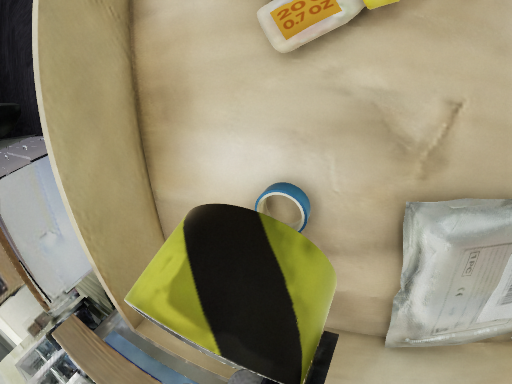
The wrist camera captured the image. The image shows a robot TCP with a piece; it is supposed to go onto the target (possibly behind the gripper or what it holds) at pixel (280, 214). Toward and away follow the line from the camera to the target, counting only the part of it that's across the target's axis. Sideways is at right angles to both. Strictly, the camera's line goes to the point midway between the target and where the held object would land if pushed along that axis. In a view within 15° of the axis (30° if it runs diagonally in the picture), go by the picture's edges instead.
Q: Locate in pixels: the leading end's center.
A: (255, 262)
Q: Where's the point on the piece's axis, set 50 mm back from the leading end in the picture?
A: (209, 348)
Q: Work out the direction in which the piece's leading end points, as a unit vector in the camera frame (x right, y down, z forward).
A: [0.40, -0.65, 0.64]
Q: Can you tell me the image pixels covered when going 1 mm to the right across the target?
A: 1.6
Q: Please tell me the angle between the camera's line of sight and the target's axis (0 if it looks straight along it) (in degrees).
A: 36°
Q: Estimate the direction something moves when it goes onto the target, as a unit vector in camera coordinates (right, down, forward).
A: [0.39, -0.43, 0.82]
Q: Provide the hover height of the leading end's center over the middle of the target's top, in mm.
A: 37.2 mm
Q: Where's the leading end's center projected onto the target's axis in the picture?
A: (257, 251)
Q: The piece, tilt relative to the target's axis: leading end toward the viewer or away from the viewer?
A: toward
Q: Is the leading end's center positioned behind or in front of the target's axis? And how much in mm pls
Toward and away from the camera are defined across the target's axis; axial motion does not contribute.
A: behind, 7.9 mm
